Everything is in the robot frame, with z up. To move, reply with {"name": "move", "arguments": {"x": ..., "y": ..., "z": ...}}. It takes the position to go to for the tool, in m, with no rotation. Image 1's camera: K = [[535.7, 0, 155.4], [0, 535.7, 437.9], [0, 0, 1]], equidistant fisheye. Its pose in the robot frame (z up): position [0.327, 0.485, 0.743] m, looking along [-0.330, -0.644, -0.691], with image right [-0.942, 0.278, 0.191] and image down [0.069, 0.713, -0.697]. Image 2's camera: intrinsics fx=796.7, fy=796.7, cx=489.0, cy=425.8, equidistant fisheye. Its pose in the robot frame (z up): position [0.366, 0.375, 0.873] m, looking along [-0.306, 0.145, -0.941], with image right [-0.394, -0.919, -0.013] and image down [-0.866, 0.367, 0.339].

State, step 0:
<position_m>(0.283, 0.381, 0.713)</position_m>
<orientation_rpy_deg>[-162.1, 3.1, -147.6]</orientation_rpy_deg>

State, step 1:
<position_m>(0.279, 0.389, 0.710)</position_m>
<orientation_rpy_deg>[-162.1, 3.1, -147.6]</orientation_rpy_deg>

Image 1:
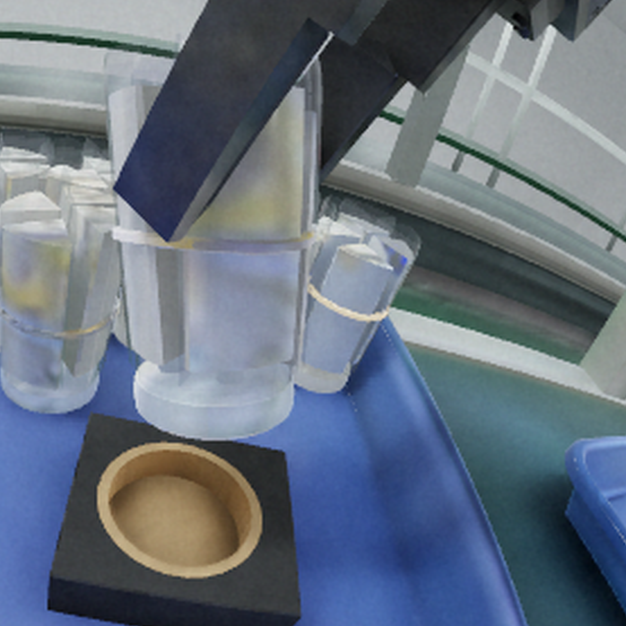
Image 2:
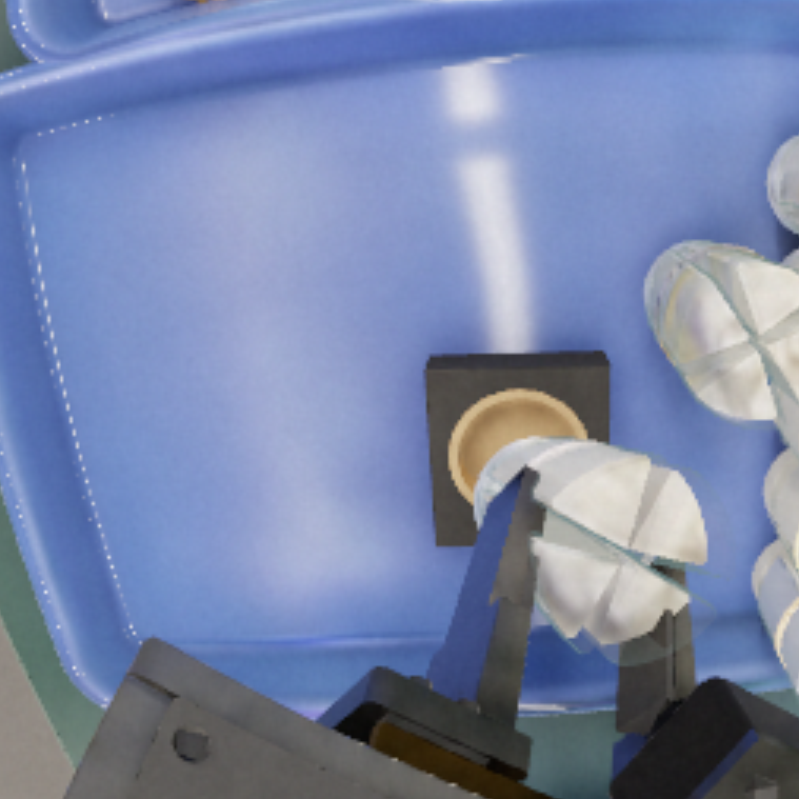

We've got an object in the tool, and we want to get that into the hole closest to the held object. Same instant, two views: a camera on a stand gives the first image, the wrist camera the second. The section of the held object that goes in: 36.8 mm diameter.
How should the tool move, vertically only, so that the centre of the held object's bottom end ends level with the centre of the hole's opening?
{"name": "move", "arguments": {"x": 0.279, "y": 0.389, "z": 0.677}}
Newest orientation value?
[-162.1, 3.1, -147.6]
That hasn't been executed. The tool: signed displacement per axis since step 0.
(-0.004, 0.008, -0.003)
